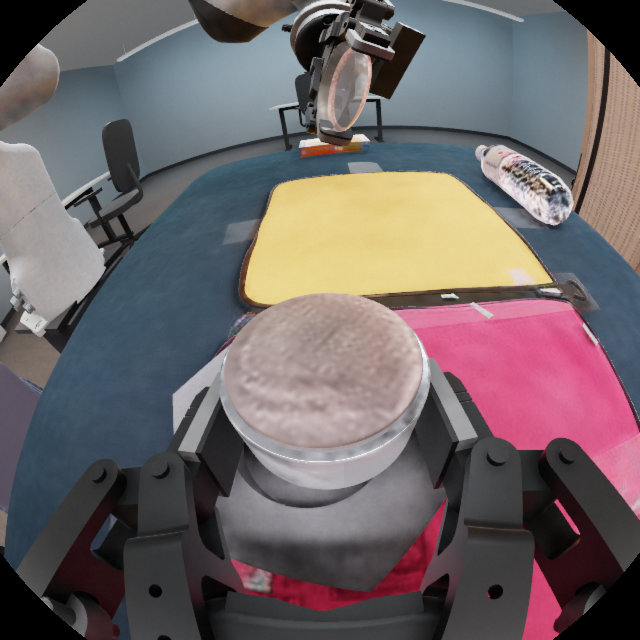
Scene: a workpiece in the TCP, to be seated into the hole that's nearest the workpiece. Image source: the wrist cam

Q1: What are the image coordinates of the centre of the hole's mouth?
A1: (306, 424)

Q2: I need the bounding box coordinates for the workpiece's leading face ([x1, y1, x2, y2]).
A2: [243, 344, 413, 489]

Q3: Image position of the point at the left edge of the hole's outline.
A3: (229, 448)

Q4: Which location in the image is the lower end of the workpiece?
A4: (327, 406)

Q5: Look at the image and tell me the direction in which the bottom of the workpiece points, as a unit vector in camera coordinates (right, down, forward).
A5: [0.07, 0.75, 0.65]

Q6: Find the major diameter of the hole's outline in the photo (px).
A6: 164 px

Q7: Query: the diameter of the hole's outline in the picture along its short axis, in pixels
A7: 150 px

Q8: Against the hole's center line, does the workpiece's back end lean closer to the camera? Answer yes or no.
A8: no

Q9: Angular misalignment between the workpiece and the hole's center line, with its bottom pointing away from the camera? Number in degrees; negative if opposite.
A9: -6

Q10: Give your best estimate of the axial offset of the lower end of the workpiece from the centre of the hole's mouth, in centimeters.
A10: 1.17 cm

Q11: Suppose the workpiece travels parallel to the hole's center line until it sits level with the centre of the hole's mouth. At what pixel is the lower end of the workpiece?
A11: (330, 418)

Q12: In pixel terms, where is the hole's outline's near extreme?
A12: (335, 503)

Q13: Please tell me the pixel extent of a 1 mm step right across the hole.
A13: 2.7

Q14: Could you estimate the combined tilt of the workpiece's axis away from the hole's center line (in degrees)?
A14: 7 degrees
